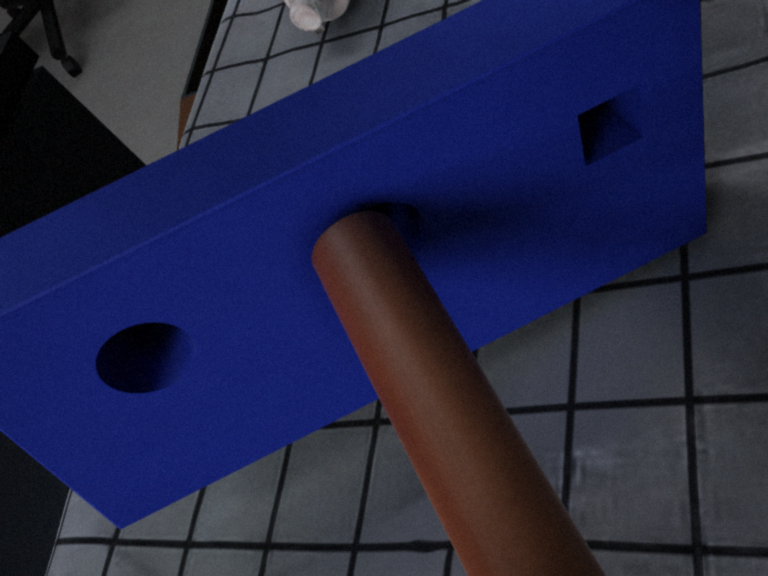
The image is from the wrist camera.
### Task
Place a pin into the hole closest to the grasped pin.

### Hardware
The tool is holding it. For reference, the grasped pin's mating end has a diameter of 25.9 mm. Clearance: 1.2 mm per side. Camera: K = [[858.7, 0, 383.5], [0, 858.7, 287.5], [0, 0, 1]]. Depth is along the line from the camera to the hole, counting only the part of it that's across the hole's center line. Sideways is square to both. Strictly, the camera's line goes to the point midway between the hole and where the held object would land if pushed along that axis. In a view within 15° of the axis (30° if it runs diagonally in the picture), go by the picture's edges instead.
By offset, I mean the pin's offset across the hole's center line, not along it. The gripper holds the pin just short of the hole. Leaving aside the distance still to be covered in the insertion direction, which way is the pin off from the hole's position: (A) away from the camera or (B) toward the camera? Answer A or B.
B
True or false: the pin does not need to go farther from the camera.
False
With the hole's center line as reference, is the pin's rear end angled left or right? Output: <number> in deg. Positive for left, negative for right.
-1
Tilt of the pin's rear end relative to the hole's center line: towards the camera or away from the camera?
Away
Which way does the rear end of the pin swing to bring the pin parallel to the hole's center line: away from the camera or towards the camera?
Towards
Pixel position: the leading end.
(352, 243)
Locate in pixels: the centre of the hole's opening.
(381, 241)
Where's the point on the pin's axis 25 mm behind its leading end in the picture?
(388, 307)
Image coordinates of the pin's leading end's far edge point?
(366, 267)
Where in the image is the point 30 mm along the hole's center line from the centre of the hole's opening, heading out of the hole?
(419, 308)
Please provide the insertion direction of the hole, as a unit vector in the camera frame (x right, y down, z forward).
[-0.34, -0.64, 0.69]
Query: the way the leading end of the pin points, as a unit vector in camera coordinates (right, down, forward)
[-0.40, -0.71, 0.58]
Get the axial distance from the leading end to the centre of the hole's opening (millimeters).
3.0
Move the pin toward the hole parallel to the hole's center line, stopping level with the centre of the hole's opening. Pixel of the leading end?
(349, 237)
